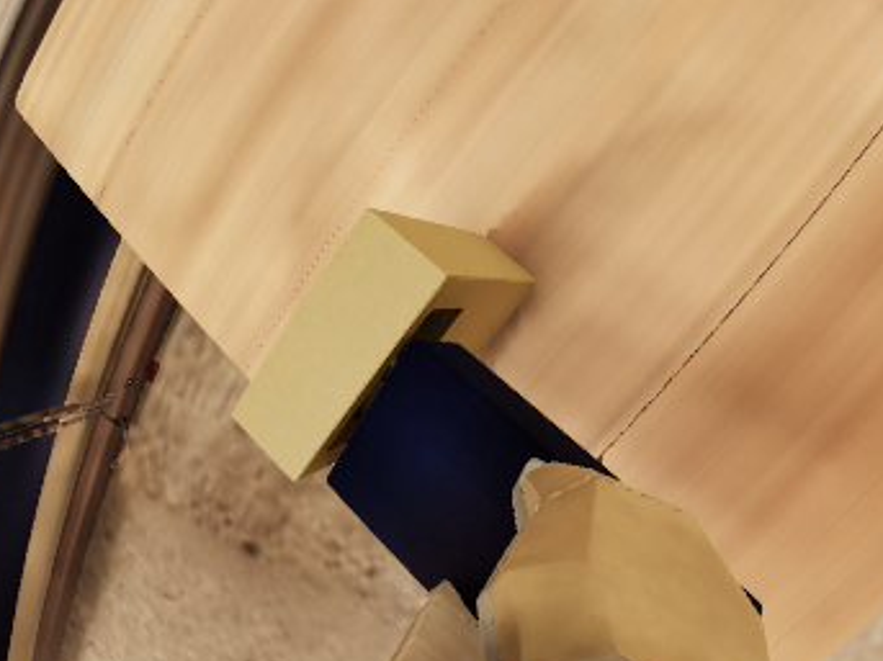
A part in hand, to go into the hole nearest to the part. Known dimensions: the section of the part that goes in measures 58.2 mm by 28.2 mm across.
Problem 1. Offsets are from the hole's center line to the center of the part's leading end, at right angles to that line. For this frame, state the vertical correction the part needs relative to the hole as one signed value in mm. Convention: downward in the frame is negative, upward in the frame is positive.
+8.8 mm

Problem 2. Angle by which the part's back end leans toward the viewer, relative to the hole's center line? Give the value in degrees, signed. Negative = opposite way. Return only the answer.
13

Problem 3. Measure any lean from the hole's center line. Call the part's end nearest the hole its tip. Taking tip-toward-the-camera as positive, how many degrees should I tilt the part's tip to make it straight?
13 degrees

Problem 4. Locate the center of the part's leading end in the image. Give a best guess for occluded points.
(388, 409)

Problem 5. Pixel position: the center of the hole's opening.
(395, 378)

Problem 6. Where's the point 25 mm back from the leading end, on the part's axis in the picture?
(441, 460)

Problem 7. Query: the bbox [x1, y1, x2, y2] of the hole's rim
[324, 307, 465, 452]

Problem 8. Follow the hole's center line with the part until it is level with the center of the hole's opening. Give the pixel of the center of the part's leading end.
(376, 398)

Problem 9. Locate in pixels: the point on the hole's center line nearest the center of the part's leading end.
(406, 389)

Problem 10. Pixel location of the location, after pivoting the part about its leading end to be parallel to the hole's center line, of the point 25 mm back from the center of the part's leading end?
(444, 463)
